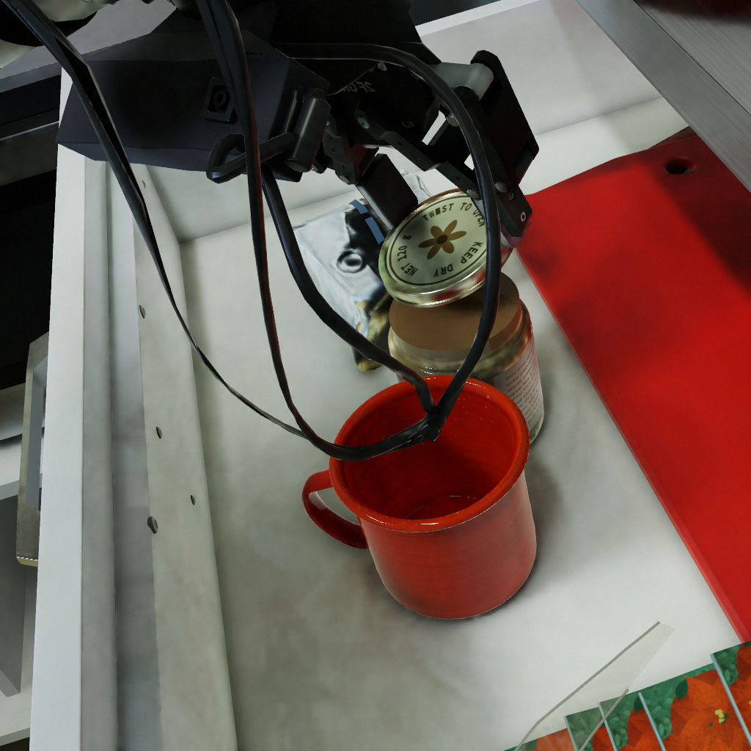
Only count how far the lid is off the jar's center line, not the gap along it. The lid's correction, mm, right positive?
-3.6 mm
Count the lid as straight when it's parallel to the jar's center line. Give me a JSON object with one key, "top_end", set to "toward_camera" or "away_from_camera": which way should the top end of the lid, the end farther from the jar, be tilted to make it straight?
{"top_end": "away_from_camera"}
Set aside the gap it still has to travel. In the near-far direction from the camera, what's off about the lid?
It's too far from the camera.
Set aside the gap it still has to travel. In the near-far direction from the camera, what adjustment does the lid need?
Move it nearer the camera.
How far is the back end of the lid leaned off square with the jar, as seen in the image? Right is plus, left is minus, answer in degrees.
-16°
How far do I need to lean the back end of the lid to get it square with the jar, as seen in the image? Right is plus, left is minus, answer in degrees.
16°
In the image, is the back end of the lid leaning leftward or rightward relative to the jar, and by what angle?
Leftward, 16°
